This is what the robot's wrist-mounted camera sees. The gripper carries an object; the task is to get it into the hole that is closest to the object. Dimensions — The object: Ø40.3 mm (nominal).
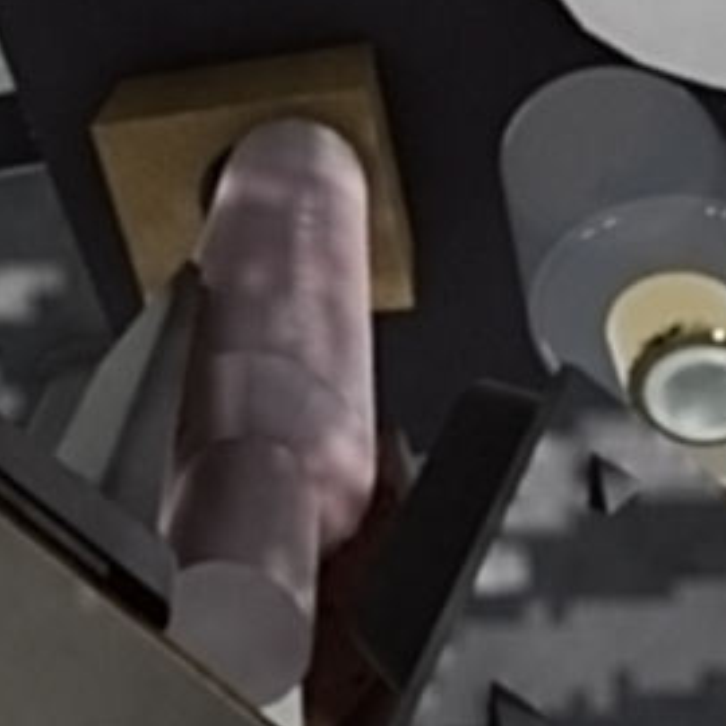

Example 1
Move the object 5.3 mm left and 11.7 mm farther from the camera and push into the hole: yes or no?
No. Swing the object's rear end 10.5° farther from the camera, pivoting on its leading end. Then make that move, and push it straight in.
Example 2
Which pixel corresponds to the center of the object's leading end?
(293, 185)
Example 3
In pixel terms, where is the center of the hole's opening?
(271, 203)
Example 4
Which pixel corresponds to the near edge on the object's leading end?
(308, 119)
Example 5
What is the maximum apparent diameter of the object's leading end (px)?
139 px
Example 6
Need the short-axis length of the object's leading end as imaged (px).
131 px
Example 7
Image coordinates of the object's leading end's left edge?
(225, 169)
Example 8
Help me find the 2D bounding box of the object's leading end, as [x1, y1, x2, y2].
[225, 118, 363, 251]
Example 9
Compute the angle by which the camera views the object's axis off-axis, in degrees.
23.3°
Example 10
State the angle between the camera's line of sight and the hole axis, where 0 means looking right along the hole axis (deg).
35.2°
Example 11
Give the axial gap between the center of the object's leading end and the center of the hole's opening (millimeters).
5.4 mm
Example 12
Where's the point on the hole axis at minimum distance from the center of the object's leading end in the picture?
(268, 214)
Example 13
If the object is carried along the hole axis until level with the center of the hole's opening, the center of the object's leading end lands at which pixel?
(296, 175)
